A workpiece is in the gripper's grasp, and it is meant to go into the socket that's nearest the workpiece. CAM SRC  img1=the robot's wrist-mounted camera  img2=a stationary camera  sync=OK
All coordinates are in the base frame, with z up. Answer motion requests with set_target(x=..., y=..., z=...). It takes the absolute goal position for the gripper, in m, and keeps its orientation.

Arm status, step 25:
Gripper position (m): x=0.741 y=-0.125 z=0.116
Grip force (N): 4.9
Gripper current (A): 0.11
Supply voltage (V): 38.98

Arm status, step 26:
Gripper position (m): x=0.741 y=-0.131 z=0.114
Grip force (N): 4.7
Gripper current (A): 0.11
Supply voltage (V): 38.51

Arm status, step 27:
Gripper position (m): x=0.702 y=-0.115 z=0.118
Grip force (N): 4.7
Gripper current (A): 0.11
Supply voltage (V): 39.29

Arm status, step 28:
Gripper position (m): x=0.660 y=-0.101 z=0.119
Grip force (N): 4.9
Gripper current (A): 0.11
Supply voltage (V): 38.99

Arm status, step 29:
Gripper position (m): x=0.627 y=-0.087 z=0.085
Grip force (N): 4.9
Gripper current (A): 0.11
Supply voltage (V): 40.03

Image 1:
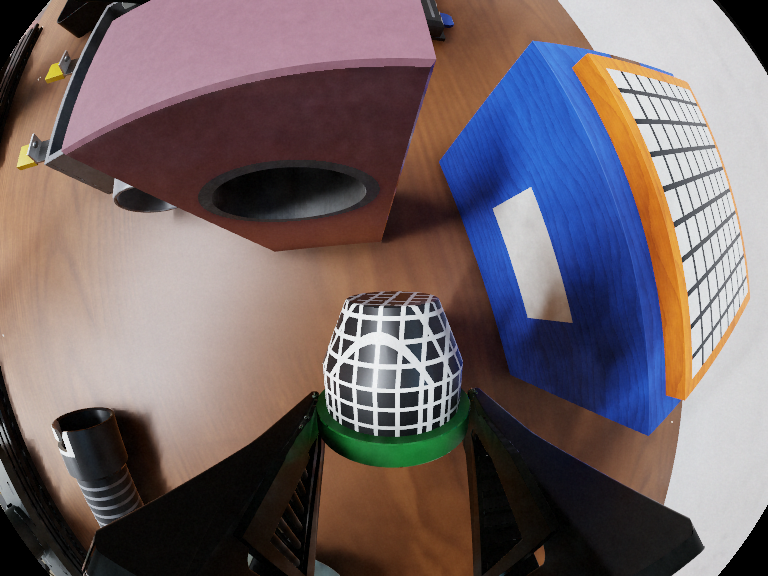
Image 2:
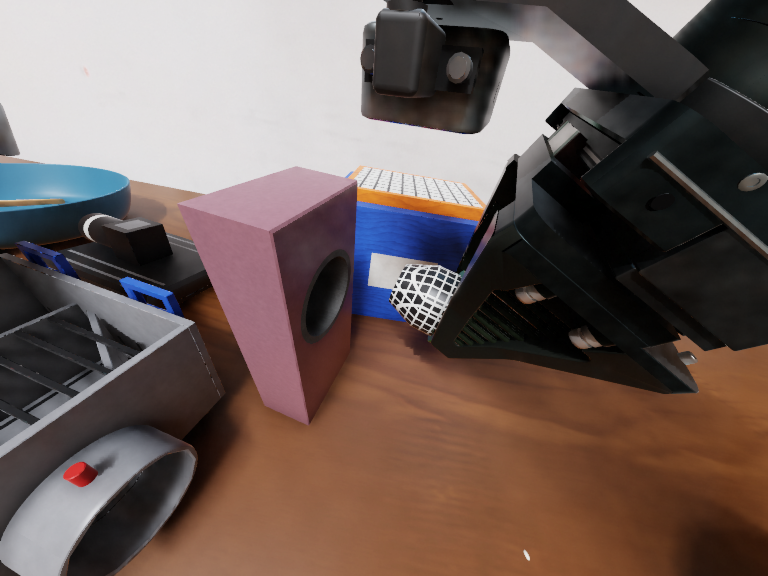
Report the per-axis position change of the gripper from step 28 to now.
x=-0.033 y=0.014 z=-0.034
